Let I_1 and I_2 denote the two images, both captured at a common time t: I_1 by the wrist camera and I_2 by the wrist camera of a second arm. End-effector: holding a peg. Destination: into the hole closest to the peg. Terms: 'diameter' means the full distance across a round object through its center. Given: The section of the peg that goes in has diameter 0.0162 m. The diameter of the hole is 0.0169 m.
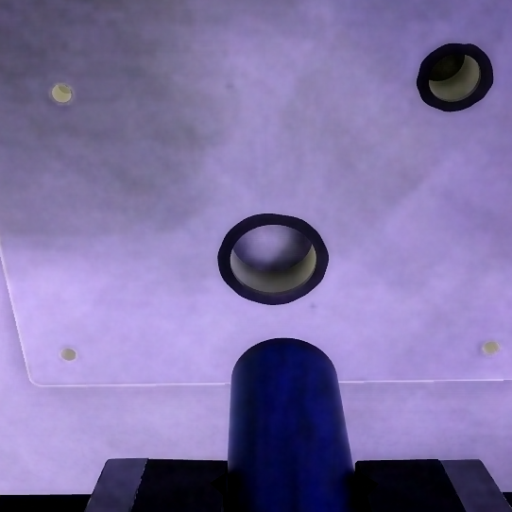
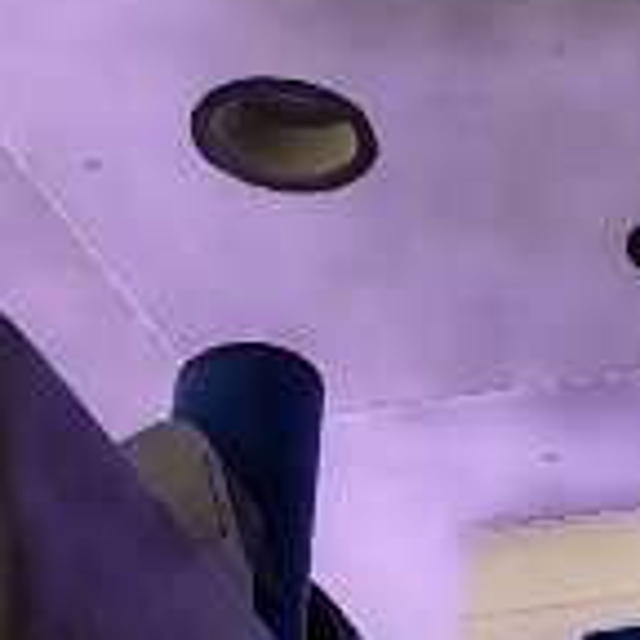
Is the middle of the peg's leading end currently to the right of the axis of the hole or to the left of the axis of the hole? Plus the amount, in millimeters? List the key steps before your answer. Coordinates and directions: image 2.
Leading end at [250, 384], hole at [283, 137]
Gap along the axis ≈ 34.9 mm
Pushed straight in, it lands at [308, 135]
Its miss has a component of 23.5 px to the right
Scale that way ≈ 8.68 px/mm
Offset = 23.5 / 8.68 = 2.7 mm
Answer: 2.7 mm right
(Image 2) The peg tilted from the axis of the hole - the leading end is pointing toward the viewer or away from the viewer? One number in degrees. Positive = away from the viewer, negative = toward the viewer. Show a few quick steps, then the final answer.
If it were straight, the peg would be seen about 57° from end-on
It's seen about 53° from end-on
Its tail end leans 57 - 53 = 4° toward the viewer, so its leading end points away from the viewer
Answer: 4
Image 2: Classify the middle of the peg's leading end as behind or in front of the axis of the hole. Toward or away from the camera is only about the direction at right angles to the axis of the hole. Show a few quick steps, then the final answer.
Image 2: leading end at [250, 384], hole at [283, 137]
Image 1: leading end at [284, 381], hole at [273, 261]
Let g be the gap along the axis, d the offset away from image 2's camera, and s the offset to the right in image 2
s ≈ 2.7 mm
In image 2 it looks 27.1 mm out along the axis: 0.8 g + 0.6 d = 27.1
In image 1 it looks 0.5 mm across the axis (right is positive): 0.82 d + 0.57 s = 0.5
Solving: g = 34.8 mm, d = -1.3 mm
Answer: in front
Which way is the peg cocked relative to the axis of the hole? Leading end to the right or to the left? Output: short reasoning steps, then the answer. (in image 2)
Leading end at [250, 384]
10 mm back along its center line: [242, 459]
If it were straight, that would be at [232, 462]
The difference has a component of 9.4 px to the right
At about 9.44 px/mm, that's 9.4 / 9.44 = 1.0 mm
Its tail end leans asin(1.0 / 10) = 6° that way, so its leading end points to the left
Answer: left
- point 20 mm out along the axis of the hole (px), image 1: [277, 329]
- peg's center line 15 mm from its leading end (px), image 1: [288, 454]
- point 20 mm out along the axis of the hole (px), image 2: [250, 276]
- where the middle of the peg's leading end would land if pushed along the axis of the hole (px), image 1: [274, 248]
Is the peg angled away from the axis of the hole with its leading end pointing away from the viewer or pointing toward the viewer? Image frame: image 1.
away
